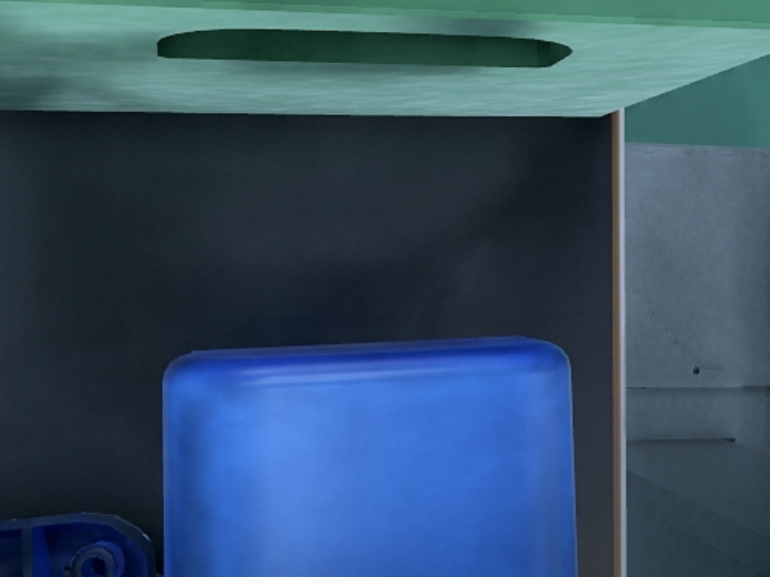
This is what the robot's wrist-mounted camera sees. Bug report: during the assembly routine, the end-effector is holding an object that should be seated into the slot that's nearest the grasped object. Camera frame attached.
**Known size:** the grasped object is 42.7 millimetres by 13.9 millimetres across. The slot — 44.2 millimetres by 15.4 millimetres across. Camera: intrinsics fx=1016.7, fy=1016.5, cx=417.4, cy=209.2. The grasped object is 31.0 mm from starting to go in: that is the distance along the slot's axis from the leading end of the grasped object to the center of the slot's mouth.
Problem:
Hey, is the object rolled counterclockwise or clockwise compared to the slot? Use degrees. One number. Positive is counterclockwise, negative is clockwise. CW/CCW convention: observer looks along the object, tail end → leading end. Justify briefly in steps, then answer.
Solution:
Across its leading end, its midline runs from [171, 356] to [563, 337]
Matched to the slot, that would run from [171, 355] to [568, 338]
So it's rolled about 4° clockwise
Answer: -4
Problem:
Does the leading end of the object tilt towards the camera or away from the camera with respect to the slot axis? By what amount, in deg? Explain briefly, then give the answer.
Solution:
If it were straight, the object would be seen about 95° from end-on
It's seen about 94° from end-on
Its tail end leans 95 - 94 = 1° towards the camera, so its leading end points away from the camera
Answer: 1 degree away
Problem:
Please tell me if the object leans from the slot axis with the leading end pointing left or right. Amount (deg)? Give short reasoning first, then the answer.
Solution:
Leading end at [378, 346]
20 mm back along its center line: [383, 544]
If it were straight, that would be at [382, 544]
The difference has a component of 1.3 px right
At about 9.83 px/mm, that's 1.3 / 9.83 = 0.1 mm
Its tail end leans asin(0.1 / 20) = 0° that way
Answer: 0 degrees
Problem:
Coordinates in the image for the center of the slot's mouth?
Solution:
[373, 48]
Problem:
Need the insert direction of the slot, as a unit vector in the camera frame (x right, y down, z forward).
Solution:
[-0.02, -1.00, 0.05]
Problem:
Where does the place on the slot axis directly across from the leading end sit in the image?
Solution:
[378, 346]
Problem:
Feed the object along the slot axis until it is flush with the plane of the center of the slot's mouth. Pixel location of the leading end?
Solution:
[373, 48]
